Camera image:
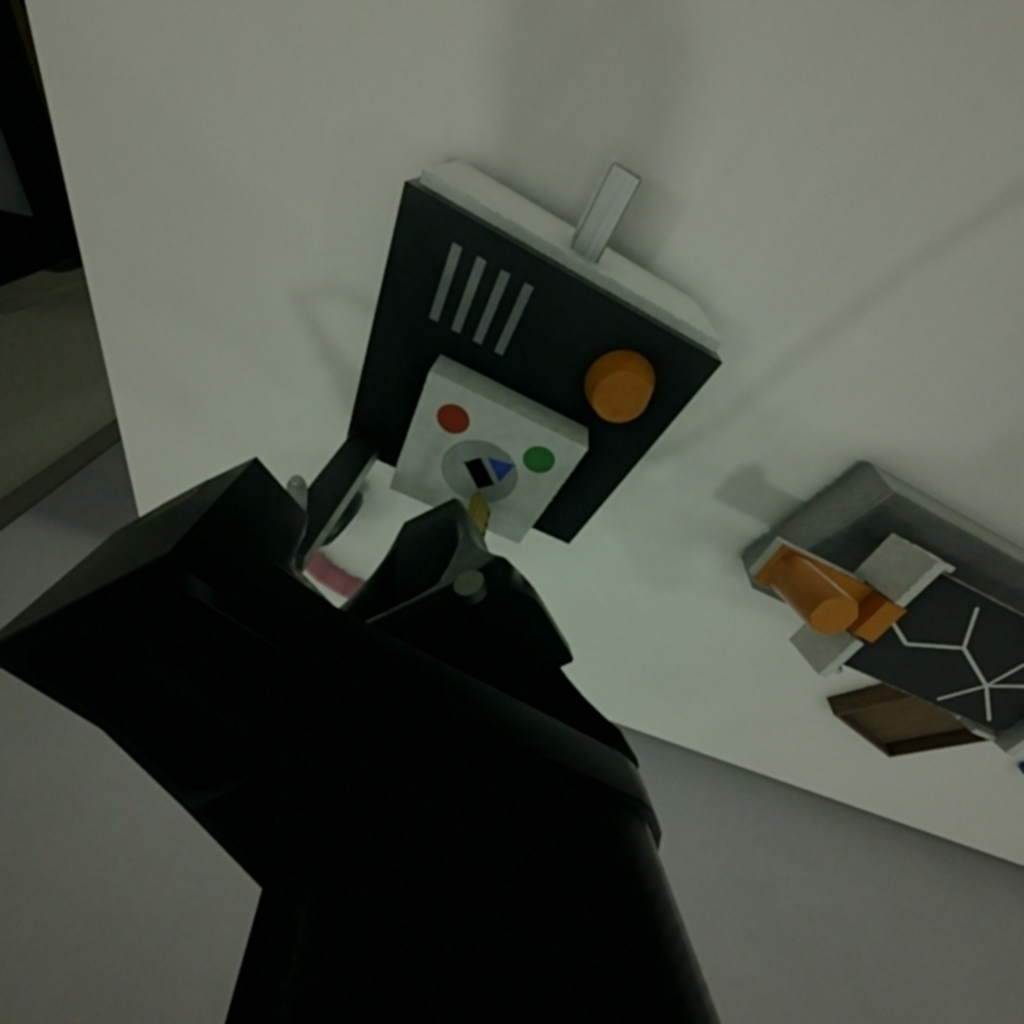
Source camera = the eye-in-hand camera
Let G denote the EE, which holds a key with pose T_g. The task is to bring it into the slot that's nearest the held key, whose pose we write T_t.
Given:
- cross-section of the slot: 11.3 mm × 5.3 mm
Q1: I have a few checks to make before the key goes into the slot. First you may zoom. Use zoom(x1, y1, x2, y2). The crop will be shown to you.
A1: zoom(420, 450, 520, 550)
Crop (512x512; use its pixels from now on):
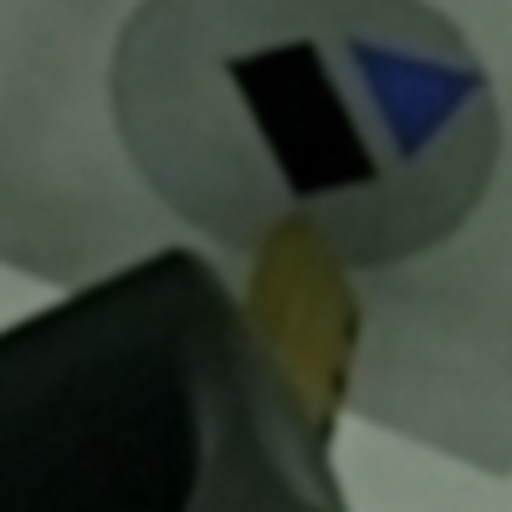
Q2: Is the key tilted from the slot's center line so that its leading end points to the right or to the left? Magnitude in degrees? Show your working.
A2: Leading end at (319, 250)
10 mm back along its center line: (297, 334)
If it were straight, that would be at (294, 336)
The difference has a component of 2.5 px to the right
At about 13.57 px/mm, that's 2.5 / 13.57 = 0.2 mm
Its rear end leans asin(0.2 / 10) = 1° that way, so its leading end points to the left
Answer: Left, 1°
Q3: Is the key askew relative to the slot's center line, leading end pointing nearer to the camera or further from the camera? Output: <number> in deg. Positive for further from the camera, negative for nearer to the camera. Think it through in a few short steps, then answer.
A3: Leading end at (319, 250)
10 mm back along its center line: (297, 334)
If it were straight, that would be at (294, 336)
The difference has a component of 2.9 px nearer to the camera
At about 9.81 px/mm, that's 2.9 / 9.81 = 0.3 mm
Its rear end leans asin(0.3 / 10) = 2° that way, so its leading end points further from the camera
Answer: +2
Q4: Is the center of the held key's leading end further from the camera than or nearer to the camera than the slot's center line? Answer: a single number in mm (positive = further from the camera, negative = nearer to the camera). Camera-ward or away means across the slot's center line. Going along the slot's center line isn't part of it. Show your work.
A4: Leading end at (319, 250), slot at (303, 120)
Gap along the axis ≈ 2.6 mm
Pushed straight in, it lands at (326, 229)
Its miss has a component of 97.6 px further from the camera
Scale that way ≈ 10.08 px/mm
Offset = 97.6 / 10.08 = 9.7 mm
Answer: +9.7
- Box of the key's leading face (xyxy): [276, 201, 362, 298]
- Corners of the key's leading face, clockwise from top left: (276, 212), (310, 201), (362, 288), (329, 298)
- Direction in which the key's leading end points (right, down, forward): [0.11, -0.64, 0.76]
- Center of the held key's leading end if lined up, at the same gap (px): (296, 140)
